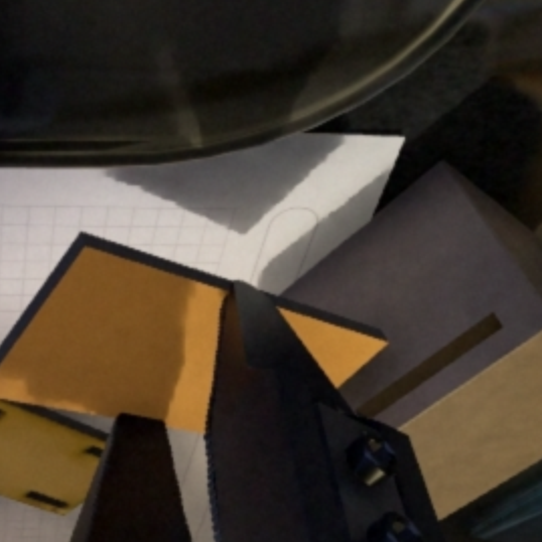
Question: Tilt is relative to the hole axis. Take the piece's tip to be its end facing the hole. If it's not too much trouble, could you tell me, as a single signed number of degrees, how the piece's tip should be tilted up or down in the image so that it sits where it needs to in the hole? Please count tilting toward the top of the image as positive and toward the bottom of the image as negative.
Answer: -9°

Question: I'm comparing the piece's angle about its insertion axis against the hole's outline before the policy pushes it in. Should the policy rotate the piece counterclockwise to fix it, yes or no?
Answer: No.

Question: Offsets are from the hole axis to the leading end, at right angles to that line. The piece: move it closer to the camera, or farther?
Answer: Closer

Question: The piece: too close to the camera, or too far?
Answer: Too far

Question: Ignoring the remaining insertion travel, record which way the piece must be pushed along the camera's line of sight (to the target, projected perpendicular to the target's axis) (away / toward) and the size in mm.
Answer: Toward, 6.9 mm

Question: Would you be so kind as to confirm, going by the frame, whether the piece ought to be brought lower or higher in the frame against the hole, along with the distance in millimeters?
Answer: Higher, 11.2 mm

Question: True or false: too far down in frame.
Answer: True

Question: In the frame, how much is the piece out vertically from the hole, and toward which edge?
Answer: 11.2 mm, toward the bottom edge
